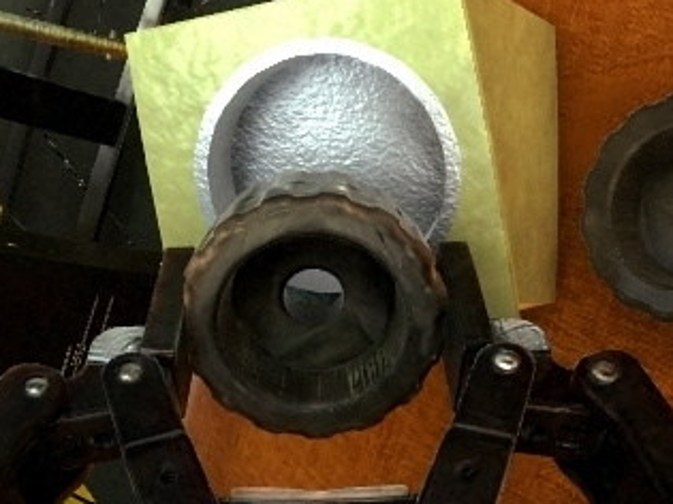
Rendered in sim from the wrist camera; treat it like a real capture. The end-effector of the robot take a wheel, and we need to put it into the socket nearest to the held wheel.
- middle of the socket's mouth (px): (322, 175)
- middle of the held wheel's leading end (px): (314, 283)
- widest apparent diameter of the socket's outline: 243 px
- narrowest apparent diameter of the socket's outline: 233 px
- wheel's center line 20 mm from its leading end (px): (313, 310)
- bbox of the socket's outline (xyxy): [207, 53, 445, 292]
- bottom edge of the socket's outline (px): (321, 292)
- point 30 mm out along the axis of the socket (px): (291, 197)
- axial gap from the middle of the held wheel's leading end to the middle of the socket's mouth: 9 mm
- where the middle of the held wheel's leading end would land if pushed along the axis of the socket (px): (322, 273)
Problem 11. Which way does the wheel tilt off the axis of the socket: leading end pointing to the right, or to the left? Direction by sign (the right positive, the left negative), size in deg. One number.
-13
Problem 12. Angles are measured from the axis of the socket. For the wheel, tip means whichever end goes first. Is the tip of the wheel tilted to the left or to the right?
The tip is tilted to the left.
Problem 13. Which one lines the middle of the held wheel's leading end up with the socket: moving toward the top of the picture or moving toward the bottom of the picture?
up
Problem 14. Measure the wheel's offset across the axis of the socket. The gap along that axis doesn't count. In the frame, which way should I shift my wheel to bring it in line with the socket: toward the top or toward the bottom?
top
